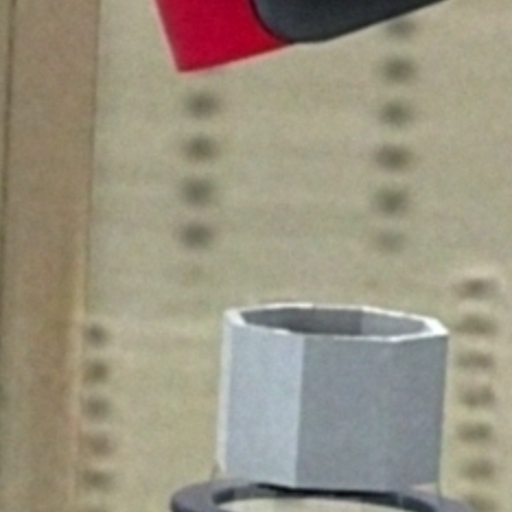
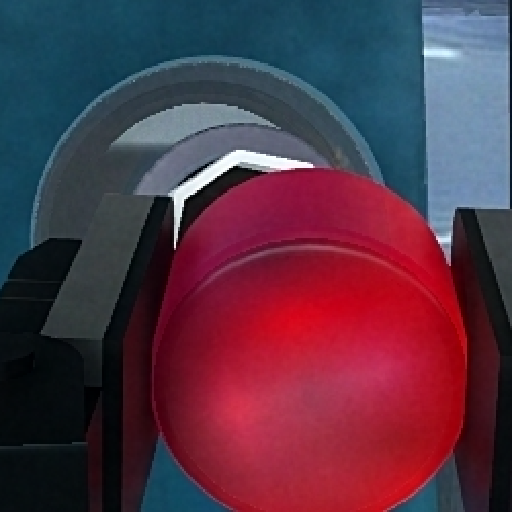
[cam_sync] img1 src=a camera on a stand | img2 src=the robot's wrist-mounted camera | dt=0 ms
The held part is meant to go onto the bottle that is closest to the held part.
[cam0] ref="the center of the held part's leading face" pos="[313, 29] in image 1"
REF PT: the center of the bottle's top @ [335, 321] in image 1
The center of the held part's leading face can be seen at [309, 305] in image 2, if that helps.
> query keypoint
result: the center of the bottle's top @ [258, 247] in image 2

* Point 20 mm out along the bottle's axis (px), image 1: [347, 134]
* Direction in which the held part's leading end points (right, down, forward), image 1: [0.30, 0.95, 0.09]
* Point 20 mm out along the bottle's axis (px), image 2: [276, 252]
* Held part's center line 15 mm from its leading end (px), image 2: [310, 369]
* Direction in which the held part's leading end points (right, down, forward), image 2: [0.01, -0.22, 0.98]
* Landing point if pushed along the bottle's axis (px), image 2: [275, 289]
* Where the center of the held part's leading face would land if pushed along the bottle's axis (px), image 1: [295, 324]

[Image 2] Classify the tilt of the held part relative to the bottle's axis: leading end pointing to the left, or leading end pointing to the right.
Right

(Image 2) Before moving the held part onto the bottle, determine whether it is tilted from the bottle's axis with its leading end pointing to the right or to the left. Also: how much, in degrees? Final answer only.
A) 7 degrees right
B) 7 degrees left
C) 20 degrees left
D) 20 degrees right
A

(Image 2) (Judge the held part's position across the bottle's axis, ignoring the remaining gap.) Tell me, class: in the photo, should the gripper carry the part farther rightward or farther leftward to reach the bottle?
It should carry it farther leftward.

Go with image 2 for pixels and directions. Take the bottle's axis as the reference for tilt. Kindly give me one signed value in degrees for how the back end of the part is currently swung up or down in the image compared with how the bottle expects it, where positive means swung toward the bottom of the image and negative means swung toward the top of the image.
+19°

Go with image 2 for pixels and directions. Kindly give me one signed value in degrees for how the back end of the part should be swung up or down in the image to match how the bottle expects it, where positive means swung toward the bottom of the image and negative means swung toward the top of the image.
-19°

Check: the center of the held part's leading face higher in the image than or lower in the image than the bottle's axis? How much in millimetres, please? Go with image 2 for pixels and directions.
Lower, 5.2 mm

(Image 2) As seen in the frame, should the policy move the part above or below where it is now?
Above
